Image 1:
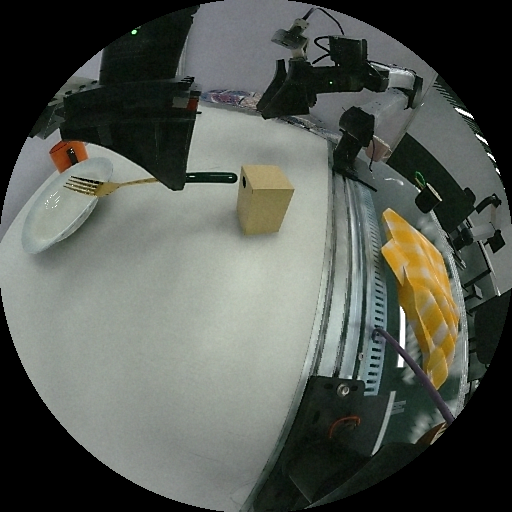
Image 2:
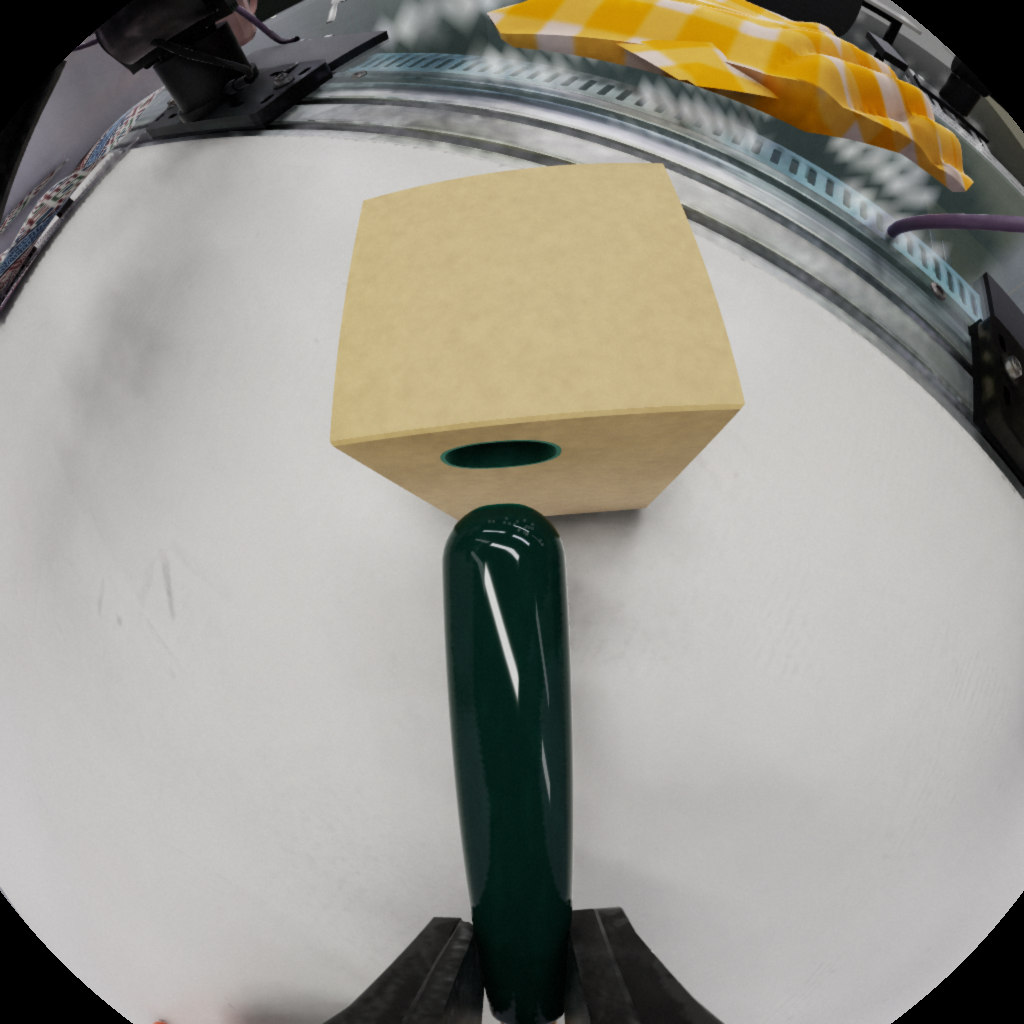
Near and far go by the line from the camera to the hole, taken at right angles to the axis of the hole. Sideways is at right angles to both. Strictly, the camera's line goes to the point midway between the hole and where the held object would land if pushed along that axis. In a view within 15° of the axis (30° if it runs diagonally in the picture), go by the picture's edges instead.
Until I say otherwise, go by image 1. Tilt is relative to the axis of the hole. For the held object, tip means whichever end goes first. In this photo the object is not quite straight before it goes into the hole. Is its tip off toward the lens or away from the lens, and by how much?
Away from the lens, 3°

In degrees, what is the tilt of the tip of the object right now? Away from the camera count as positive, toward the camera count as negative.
+3°

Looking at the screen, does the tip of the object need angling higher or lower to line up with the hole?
Higher

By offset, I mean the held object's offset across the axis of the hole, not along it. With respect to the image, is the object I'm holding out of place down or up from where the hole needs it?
up

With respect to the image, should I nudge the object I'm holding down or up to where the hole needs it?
down

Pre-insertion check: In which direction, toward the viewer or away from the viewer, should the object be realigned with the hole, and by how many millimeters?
Away from the viewer, 3.6 mm

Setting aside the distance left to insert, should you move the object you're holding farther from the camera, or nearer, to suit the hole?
Farther

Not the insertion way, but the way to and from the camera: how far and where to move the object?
3.6 mm farther from the camera
